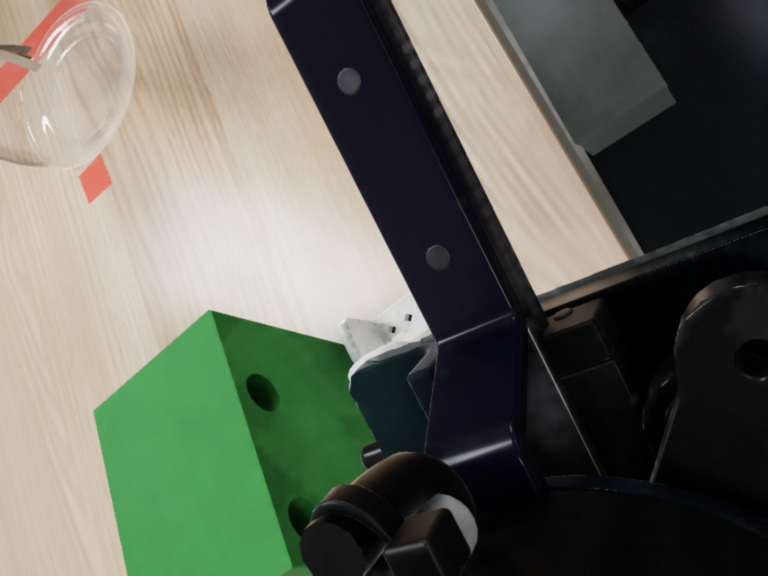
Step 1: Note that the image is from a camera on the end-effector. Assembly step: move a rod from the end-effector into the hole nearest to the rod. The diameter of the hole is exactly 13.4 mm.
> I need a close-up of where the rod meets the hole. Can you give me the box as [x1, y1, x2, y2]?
[230, 376, 430, 576]
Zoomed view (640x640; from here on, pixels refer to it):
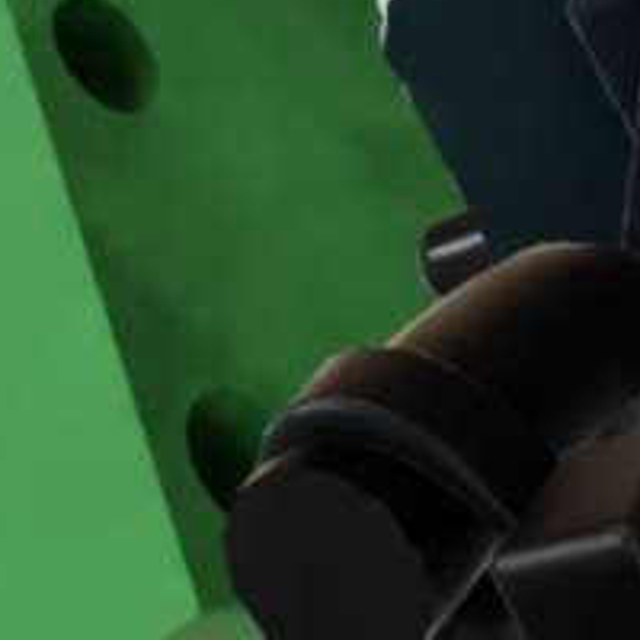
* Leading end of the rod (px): [430, 268]
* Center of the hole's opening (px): [243, 459]
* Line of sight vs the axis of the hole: 53°
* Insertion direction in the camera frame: [-0.73, 0.57, 0.38]
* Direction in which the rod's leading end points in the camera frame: [-0.83, 0.37, 0.43]
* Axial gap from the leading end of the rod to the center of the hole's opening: 27 mm
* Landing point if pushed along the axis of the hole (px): [205, 421]
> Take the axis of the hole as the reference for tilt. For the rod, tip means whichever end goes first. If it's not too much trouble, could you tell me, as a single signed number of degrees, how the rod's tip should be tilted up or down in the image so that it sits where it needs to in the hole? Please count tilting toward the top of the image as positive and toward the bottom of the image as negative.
-13°
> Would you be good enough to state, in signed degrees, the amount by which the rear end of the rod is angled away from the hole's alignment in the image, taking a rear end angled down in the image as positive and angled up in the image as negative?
+13°
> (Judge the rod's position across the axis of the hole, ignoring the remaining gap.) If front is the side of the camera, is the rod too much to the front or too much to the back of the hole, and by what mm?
Too much to the front, 2 mm.
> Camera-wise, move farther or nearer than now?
Farther
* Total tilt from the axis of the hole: 13°
